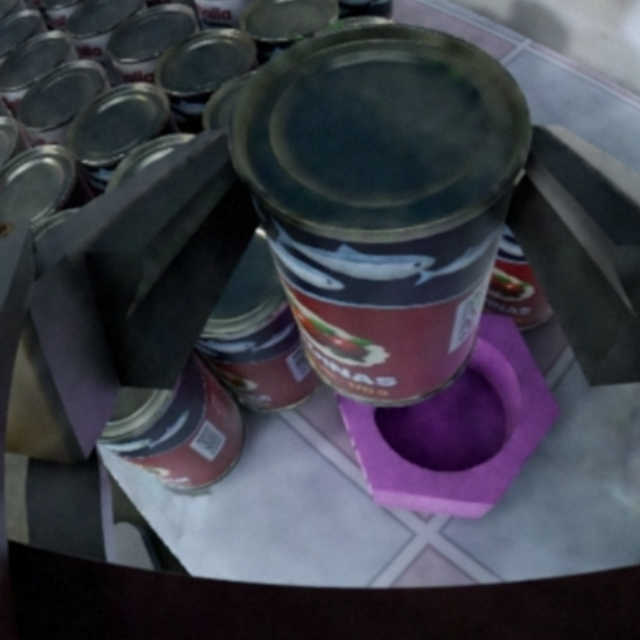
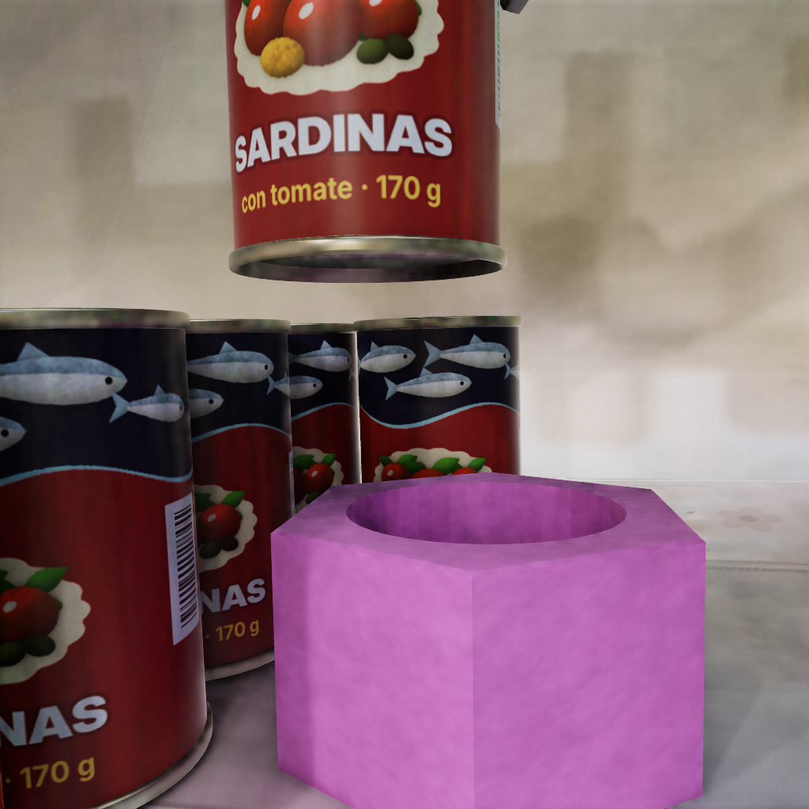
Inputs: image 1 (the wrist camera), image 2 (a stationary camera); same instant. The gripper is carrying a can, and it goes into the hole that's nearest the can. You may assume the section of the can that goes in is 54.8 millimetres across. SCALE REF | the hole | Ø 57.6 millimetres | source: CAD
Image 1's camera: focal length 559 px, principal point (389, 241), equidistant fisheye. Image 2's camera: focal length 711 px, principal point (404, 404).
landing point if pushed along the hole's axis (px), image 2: (374, 512)
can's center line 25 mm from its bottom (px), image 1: (387, 281)
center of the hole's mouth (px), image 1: (446, 398)
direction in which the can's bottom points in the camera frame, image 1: [0.02, 0.56, 0.83]
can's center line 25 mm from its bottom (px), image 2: (366, 143)
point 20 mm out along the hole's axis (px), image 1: (451, 380)
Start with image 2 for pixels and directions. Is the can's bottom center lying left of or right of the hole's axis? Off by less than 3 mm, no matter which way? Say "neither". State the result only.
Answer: left
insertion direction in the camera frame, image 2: [0.02, 1.00, 0.07]
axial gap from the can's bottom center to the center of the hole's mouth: 4.9 cm
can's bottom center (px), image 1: (388, 322)
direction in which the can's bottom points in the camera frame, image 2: [0.02, 1.00, 0.08]
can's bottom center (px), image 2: (369, 271)
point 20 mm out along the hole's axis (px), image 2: (482, 412)
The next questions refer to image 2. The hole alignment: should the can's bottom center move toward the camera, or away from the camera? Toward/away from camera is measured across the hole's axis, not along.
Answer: away
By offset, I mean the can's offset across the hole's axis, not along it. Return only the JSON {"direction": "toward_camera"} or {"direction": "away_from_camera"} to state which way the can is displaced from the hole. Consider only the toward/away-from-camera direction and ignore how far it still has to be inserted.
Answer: {"direction": "toward_camera"}
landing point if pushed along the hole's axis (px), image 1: (390, 377)
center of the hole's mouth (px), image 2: (483, 507)
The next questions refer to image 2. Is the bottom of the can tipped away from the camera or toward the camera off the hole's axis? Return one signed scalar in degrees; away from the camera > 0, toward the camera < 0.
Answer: 1
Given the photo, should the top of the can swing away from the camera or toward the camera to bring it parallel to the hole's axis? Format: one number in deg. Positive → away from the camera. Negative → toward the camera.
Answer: 1
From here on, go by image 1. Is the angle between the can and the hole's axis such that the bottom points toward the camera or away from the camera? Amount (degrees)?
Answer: 1 degree away
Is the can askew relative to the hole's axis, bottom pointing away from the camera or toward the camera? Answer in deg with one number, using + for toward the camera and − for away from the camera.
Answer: -1
